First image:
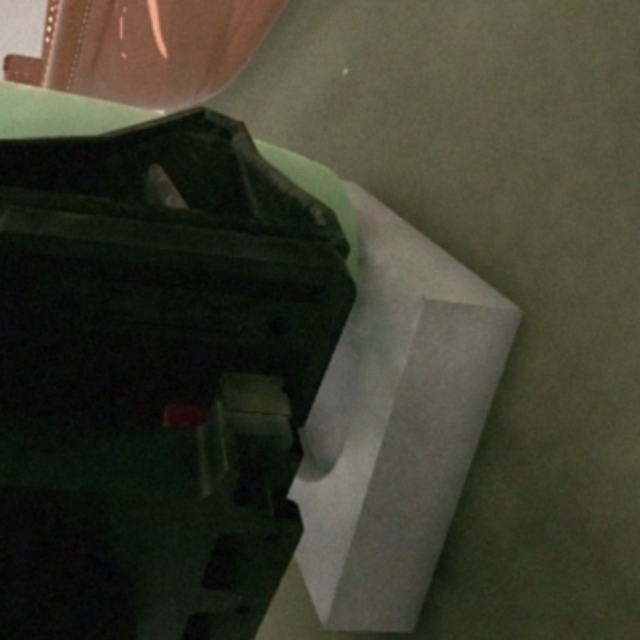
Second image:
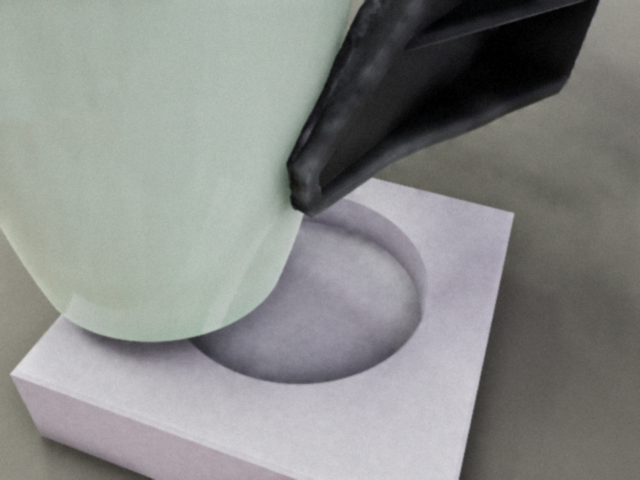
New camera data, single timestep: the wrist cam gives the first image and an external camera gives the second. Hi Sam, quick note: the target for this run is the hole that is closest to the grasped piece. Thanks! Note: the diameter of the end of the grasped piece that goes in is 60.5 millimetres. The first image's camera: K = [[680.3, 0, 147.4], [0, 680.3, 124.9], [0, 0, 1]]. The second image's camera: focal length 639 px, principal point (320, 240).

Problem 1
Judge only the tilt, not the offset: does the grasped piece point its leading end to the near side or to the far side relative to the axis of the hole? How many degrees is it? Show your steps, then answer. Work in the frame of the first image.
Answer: Leading end at (309, 256)
10 mm back along its center line: (278, 253)
If it were straight, that would be at (277, 252)
The difference has a component of 0.9 px to the near side
At about 1.3 px/mm, that's 0.9 / 1.3 = 0.7 mm
Its tail end leans asin(0.7 / 10) = 4° that way, so its leading end points to the far side
So: Far side, 4 degrees
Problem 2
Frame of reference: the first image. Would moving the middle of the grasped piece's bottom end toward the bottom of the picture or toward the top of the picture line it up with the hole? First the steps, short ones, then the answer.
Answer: Leading end at (309, 256), hole at (305, 364)
Gap along the axis ≈ 3.0 mm
Pushed straight in, it lands at (318, 257)
Its miss has a component of 108.0 px toward the top of the picture
Scale that way ≈ 3.47 px/mm
Offset = 108.0 / 3.47 = 31.1 mm
So: Down
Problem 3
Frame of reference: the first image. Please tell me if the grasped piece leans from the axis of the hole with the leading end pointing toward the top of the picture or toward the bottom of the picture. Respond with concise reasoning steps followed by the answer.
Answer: Leading end at (309, 256)
10 mm back along its center line: (278, 253)
If it were straight, that would be at (277, 252)
The difference has a component of 1.6 px toward the bottom of the picture
At about 3.43 px/mm, that's 1.6 / 3.43 = 0.5 mm
Its tail end leans asin(0.5 / 10) = 3° that way, so its leading end points toward the top of the picture
So: Up
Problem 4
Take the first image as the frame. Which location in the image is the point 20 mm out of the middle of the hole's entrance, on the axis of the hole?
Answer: (240, 357)
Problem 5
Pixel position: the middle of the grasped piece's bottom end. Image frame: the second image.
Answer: (166, 256)
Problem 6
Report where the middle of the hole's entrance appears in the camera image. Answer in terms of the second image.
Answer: (299, 273)
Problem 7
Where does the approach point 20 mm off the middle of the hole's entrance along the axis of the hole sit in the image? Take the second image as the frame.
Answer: (300, 210)
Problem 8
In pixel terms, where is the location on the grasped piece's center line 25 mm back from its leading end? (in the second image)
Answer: (157, 167)
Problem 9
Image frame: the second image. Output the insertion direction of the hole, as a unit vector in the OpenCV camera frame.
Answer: [-0.04, 0.72, 0.69]
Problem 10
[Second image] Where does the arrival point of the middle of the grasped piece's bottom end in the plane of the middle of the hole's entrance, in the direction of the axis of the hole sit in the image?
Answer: (168, 265)
